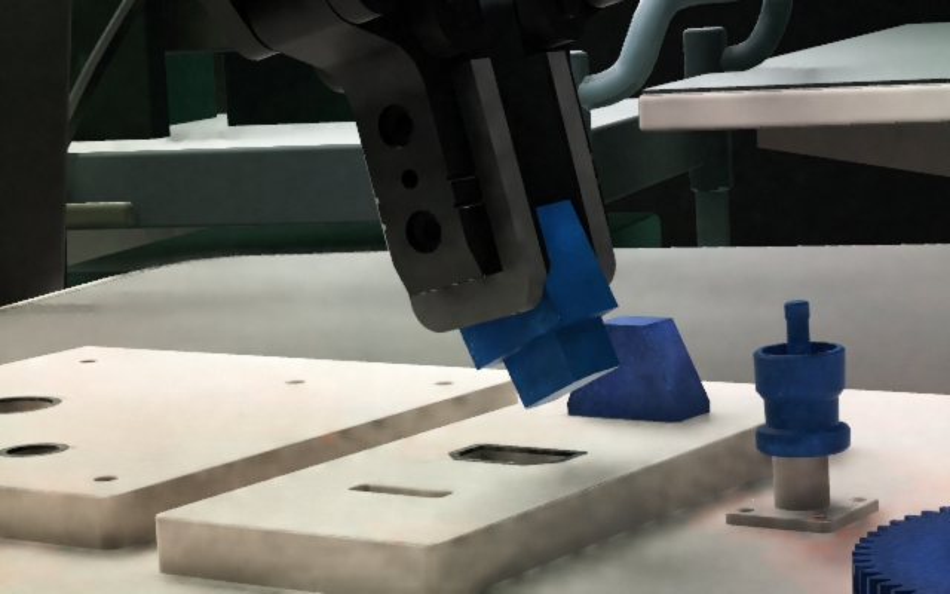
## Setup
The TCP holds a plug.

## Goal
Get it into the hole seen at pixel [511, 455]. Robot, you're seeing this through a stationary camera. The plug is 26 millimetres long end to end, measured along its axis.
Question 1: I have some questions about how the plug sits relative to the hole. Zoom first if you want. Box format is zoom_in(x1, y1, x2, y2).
zoom_in(360, 190, 730, 560)
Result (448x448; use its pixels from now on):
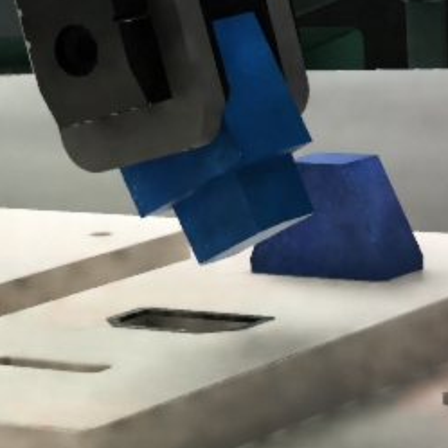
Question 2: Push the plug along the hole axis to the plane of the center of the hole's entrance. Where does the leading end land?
[256, 331]
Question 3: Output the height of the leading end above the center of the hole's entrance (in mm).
11.4 mm
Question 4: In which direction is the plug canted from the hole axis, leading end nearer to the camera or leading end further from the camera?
nearer
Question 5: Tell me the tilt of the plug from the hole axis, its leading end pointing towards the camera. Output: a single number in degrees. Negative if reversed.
+15
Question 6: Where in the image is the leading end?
[251, 242]
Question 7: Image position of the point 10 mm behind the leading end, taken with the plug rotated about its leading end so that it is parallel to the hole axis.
[247, 163]
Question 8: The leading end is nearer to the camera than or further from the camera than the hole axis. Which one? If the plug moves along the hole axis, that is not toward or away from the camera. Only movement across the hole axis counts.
nearer
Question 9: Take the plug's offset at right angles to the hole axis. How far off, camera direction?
9.4 mm too close to the camera.
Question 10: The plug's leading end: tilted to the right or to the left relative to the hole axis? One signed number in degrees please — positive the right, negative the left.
+20
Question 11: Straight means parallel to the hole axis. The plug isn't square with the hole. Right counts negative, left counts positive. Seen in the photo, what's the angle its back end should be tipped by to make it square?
-20°
